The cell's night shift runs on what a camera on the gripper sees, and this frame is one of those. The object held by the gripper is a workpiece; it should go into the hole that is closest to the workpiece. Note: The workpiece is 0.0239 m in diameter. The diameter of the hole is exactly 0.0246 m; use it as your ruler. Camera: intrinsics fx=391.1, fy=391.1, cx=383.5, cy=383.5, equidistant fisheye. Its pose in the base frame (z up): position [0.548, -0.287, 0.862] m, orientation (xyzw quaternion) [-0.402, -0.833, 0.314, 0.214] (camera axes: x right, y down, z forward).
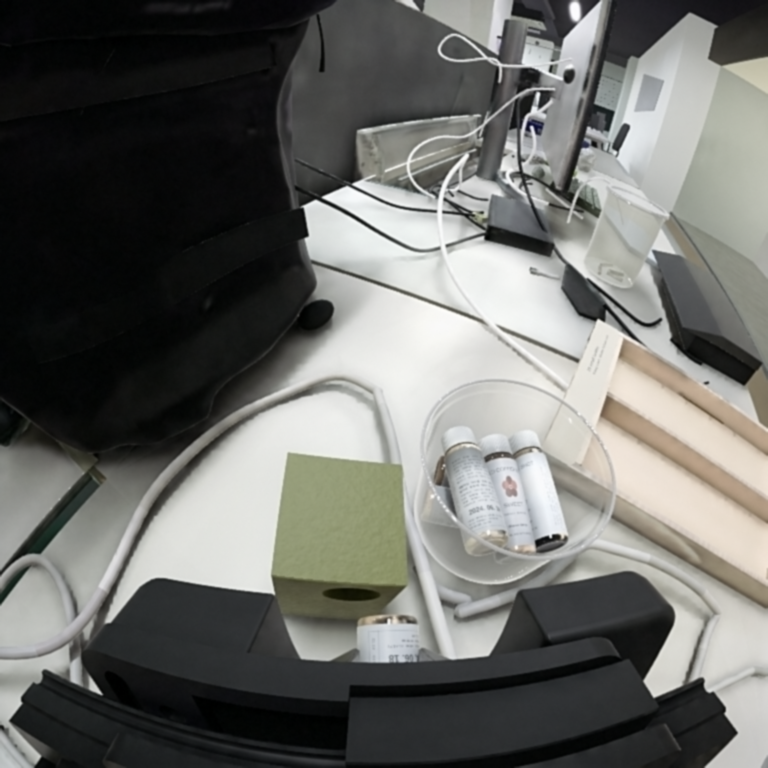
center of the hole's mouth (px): (351, 594)
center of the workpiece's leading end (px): (387, 618)
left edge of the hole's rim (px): (321, 593)
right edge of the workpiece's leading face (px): (417, 616)
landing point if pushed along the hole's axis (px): (387, 591)
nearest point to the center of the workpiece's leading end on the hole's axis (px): (350, 620)
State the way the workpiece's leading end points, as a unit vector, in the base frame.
[-0.79, -0.62, 0.03]
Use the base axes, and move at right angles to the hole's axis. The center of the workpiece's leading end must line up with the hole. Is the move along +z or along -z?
-z
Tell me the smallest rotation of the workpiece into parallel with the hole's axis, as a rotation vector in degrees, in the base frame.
[1, -2, -1]
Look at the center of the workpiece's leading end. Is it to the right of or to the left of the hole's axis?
right
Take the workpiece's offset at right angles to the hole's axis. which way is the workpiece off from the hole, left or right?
right
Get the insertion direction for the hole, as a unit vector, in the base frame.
[-0.80, -0.60, 0.00]
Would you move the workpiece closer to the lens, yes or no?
No
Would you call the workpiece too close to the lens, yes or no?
Yes
